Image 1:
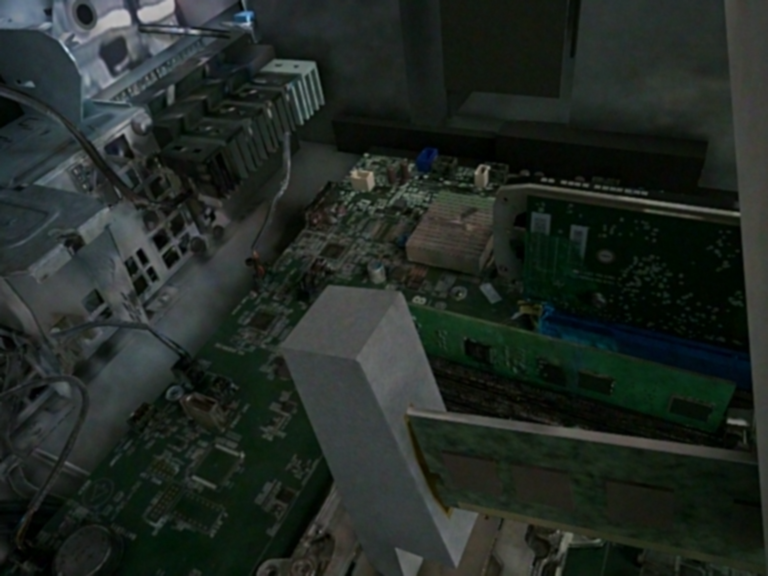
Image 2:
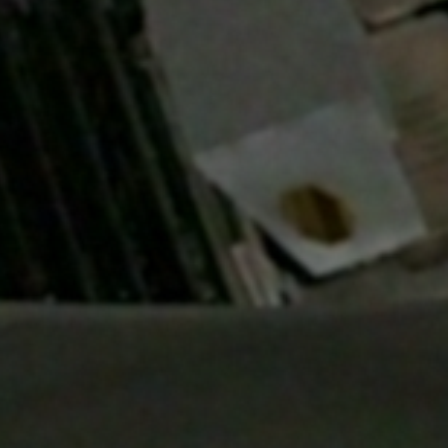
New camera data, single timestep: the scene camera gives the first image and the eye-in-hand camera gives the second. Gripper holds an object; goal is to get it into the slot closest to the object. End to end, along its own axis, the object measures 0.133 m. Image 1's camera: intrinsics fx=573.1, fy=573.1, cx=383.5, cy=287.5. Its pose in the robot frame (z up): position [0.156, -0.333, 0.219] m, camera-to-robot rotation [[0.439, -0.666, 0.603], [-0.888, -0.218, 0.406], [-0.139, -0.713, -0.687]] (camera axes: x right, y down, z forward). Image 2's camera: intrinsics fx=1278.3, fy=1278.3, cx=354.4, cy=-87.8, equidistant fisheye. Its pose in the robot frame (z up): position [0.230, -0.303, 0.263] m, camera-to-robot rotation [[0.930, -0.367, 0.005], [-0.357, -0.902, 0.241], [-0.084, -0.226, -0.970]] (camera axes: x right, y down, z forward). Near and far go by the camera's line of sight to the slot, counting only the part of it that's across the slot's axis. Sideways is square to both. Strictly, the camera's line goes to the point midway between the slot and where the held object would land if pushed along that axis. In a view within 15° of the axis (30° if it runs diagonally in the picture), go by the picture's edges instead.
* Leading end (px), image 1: (427, 460)
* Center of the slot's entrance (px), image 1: (431, 466)
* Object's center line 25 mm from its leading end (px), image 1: (556, 483)
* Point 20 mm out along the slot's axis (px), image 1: (517, 489)
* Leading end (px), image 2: (265, 264)
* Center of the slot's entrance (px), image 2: (320, 219)
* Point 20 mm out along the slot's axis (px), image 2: (373, 364)
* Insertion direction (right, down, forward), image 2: [-0.33, -0.84, 0.43]
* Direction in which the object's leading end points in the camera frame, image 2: [-0.42, -0.81, 0.40]
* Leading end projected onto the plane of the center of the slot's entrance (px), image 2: (248, 216)
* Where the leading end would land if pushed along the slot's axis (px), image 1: (401, 453)
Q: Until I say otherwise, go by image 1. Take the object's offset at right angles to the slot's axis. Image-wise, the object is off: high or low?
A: High
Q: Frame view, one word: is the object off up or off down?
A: up
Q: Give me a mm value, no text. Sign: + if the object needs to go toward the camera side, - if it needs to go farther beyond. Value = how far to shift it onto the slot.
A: -15.8
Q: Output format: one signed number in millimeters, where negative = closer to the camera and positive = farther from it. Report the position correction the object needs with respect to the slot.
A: 15.8
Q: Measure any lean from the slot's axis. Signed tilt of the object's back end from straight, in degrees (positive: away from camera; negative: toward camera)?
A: +4°
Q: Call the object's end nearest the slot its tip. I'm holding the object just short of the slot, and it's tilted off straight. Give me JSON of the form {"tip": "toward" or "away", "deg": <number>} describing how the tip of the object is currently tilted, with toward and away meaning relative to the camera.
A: {"tip": "toward", "deg": 4}
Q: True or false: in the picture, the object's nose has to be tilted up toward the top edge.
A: True
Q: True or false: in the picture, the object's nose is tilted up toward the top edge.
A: False
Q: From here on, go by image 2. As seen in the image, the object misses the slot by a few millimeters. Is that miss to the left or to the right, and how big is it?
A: To the left, 8.2 mm
